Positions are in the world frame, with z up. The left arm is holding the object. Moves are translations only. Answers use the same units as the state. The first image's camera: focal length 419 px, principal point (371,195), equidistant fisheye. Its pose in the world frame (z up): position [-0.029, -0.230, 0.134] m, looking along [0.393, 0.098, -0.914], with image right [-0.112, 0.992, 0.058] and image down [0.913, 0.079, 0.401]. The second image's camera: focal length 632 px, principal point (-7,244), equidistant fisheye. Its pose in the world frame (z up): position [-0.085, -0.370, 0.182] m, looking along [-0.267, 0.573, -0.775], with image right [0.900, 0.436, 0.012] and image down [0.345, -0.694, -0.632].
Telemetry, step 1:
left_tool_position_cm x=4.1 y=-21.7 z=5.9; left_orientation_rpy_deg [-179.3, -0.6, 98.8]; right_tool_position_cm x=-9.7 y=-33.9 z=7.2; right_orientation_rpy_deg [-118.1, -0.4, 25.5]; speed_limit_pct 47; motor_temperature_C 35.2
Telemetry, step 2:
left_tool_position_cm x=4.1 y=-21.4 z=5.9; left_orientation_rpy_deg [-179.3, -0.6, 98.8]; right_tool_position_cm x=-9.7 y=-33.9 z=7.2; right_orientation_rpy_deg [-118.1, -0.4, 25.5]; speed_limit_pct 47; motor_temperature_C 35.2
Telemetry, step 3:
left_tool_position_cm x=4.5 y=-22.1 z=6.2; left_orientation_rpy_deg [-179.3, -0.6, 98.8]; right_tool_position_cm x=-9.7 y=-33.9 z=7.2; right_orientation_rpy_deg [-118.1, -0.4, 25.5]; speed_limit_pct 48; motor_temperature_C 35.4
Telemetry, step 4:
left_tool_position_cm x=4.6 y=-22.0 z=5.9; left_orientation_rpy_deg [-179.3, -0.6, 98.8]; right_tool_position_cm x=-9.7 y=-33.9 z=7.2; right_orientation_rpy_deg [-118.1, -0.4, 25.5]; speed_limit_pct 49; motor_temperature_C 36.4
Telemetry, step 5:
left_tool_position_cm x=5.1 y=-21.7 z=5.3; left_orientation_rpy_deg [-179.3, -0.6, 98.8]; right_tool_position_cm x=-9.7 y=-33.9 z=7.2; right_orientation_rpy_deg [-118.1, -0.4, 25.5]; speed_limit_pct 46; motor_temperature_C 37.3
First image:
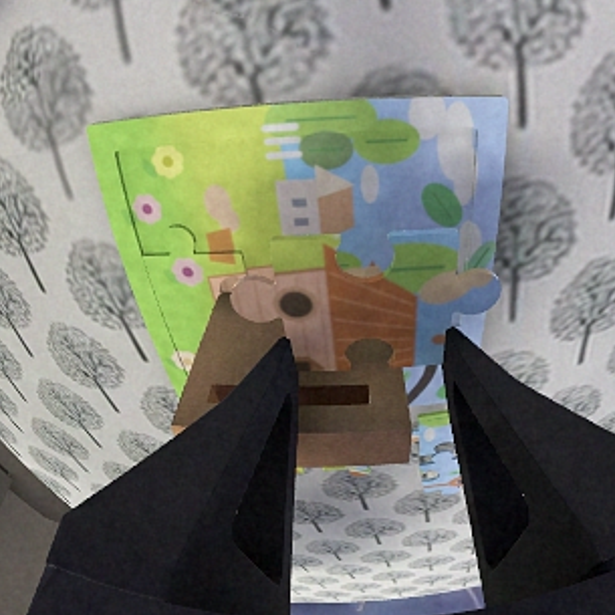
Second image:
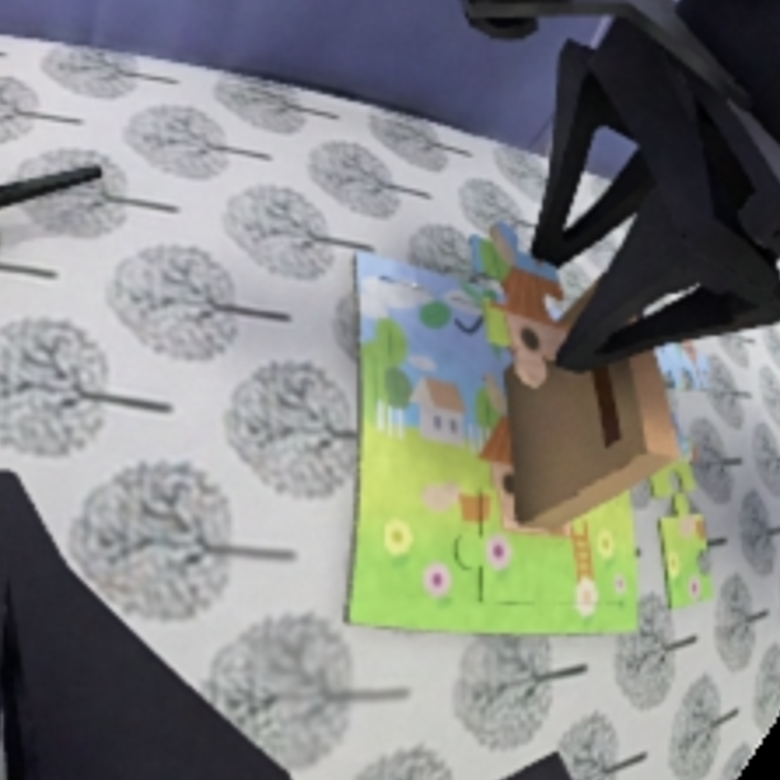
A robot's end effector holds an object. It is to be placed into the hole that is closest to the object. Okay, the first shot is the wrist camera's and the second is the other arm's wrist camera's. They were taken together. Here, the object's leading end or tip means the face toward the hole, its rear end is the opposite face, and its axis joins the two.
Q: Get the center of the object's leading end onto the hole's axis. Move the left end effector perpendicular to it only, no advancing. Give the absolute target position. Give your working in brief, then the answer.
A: Now at x=5.1 y=-21.7 z=5.3
Move by x=0.3 y=-2.4 z=0.1
x: 5.1 + 0.3 = 5.4
y: -21.7 - 2.4 = -24.1
z: 5.3 + 0.1 = 5.4
=> x=5.4 y=-24.1 z=5.4
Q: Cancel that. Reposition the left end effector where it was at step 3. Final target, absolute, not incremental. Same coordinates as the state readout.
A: x=4.5 y=-22.1 z=6.2
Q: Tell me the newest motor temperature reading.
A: 37.3 C
